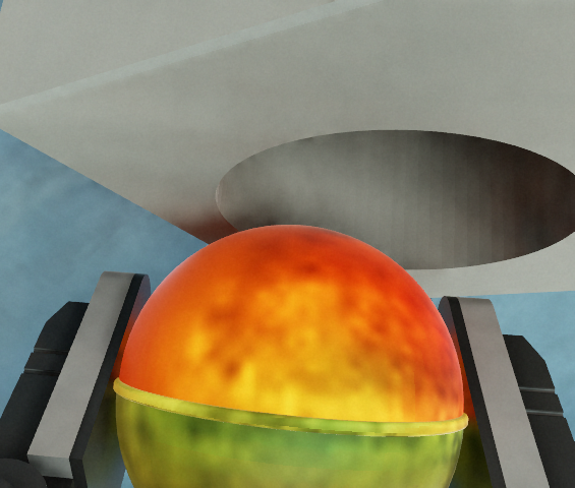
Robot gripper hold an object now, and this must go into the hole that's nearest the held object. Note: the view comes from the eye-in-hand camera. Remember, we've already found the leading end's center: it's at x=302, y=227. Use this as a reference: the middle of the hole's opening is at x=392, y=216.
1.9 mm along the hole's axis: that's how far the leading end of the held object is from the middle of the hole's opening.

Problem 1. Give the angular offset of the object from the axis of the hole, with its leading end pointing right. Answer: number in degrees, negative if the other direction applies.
+1
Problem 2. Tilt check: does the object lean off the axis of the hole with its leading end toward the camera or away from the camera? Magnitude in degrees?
toward, 13 degrees
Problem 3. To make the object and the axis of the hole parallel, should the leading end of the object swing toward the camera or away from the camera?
away
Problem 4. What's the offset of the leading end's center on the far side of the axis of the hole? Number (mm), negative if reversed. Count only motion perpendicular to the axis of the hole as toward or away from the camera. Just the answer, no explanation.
+1.4
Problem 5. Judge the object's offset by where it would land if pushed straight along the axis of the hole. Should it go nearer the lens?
Yes
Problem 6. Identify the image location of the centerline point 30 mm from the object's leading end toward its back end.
x=284, y=434
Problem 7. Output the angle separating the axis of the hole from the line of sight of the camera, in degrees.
68 degrees
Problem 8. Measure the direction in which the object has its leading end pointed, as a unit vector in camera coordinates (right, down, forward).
[0.09, -0.99, 0.09]
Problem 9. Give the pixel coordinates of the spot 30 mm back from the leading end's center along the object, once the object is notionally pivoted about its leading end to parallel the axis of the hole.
x=285, y=437
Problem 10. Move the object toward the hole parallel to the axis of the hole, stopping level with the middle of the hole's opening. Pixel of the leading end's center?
x=303, y=214
